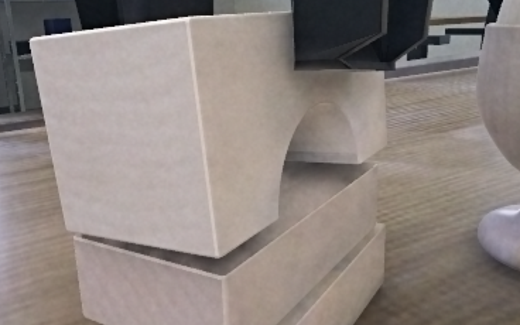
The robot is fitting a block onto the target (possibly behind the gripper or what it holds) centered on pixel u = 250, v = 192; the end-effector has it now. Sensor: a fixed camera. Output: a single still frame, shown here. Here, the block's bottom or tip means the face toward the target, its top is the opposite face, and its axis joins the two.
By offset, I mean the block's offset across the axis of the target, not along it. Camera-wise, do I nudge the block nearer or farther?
farther
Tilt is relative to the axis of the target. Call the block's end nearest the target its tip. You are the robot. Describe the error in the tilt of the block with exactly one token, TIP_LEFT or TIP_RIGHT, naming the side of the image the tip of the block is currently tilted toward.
TIP_RIGHT
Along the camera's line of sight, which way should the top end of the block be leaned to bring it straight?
Toward the camera
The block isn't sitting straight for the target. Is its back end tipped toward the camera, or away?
Away
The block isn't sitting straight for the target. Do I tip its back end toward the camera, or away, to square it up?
Toward
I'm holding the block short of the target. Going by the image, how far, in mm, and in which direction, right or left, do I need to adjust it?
1 mm, left
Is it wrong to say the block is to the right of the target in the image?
No
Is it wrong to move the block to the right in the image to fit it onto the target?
Yes
